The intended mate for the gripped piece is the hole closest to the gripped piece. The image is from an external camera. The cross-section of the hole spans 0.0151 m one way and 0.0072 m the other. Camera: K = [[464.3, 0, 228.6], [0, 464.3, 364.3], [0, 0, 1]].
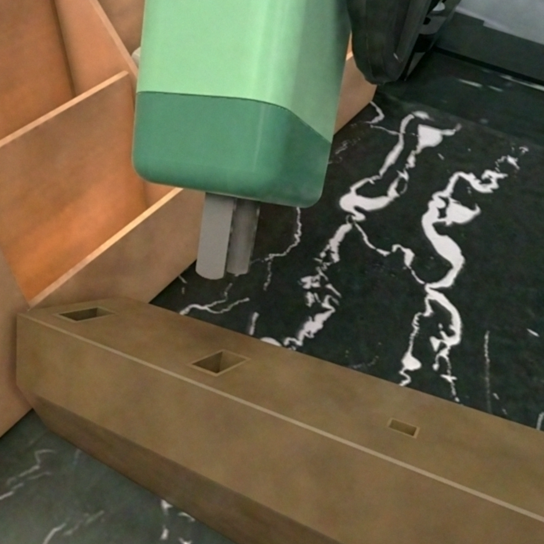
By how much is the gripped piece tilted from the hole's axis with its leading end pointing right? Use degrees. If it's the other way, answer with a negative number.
+1
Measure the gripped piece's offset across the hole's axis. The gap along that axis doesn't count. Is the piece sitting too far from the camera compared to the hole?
No
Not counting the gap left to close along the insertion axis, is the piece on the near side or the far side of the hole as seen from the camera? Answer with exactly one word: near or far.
near
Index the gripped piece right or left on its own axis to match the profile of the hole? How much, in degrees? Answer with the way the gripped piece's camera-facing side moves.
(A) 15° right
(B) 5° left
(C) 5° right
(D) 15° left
B
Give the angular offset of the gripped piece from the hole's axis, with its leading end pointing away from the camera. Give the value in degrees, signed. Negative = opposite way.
-1
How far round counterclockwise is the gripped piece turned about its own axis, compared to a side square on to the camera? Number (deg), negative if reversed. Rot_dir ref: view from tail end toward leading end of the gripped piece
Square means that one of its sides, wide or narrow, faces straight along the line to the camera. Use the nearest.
-24
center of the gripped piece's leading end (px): (223, 275)
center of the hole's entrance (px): (220, 361)
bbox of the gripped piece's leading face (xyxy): [194, 270, 249, 282]
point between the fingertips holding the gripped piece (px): (266, 46)
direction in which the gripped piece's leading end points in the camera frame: [-0.15, 0.93, 0.33]
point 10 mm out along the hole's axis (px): (226, 322)
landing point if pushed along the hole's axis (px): (207, 372)
